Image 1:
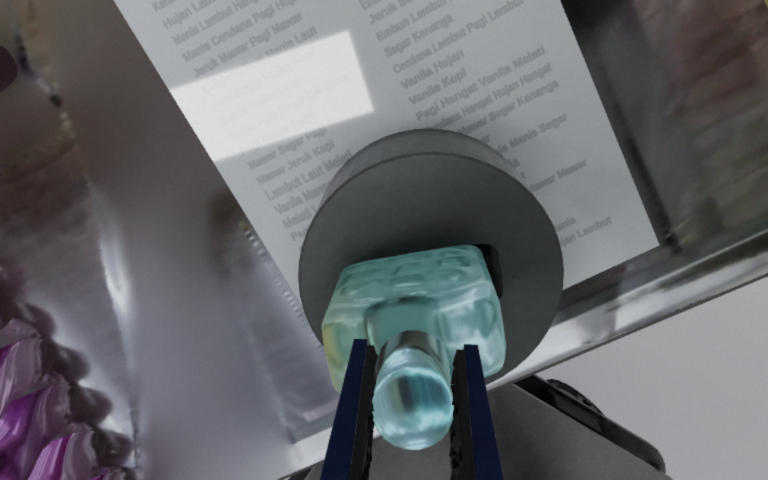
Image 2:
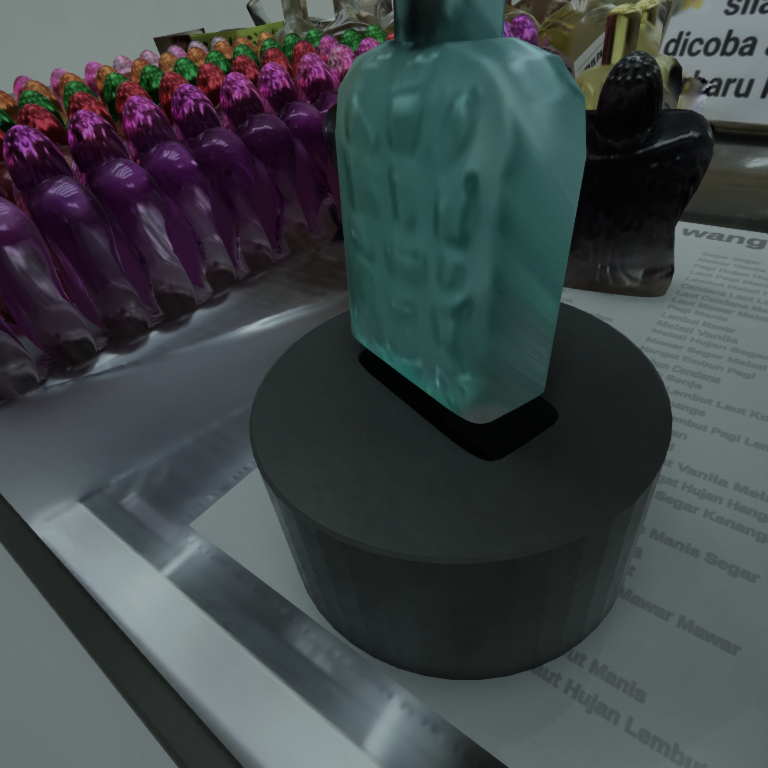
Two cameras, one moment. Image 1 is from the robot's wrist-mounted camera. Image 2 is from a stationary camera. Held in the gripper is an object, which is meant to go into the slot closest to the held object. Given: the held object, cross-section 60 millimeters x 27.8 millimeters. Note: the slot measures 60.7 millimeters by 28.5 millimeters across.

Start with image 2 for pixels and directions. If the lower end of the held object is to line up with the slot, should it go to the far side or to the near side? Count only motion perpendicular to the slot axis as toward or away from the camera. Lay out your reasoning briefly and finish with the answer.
Image 2: leading end at (439, 361), slot at (448, 382)
Image 1: leading end at (414, 283), slot at (429, 283)
Let g be the gap along the axis, d the offset away from image 2's camera, and s the offset to the right in image 2
s ≈ -2.3 mm
In image 2 it looks 6.2 mm out along the axis: 0.78 g + 0.63 d + 0.01 s = 6.2
In image 1 it looks -6.5 mm across the axis (right is positive): -0.83 d + 0.55 s = -6.5
Solving: g = 2.9 mm, d = 6.3 mm
Final answer: Near side
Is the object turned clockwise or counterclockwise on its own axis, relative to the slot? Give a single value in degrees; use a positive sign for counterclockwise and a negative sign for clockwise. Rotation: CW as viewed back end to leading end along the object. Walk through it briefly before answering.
Across its leading end, its midline runs from (400, 378) to (474, 345)
Matched to the slot, that would run from (400, 378) to (474, 346)
So it's rolled about 0°
Final answer: 0
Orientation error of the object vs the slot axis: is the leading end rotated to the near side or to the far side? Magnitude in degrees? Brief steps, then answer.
If it were straight, the object would be seen about 53° from end-on
It's seen about 57° from end-on
Its back end leans 57 - 53 = 4° to the far side, so its leading end points to the near side
Final answer: Near side, 4°
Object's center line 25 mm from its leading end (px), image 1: (414, 304)
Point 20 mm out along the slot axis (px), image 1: (431, 303)
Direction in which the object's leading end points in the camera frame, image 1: [0.05, -0.25, 0.97]
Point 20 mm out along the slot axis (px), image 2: (445, 322)
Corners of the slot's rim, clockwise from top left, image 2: (349, 357), (421, 322), (569, 414), (486, 469)
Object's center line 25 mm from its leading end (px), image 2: (441, 280)
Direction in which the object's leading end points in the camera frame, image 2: [0.04, 0.81, 0.58]
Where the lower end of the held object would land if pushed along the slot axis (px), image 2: (439, 369)
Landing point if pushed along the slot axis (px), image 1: (414, 281)
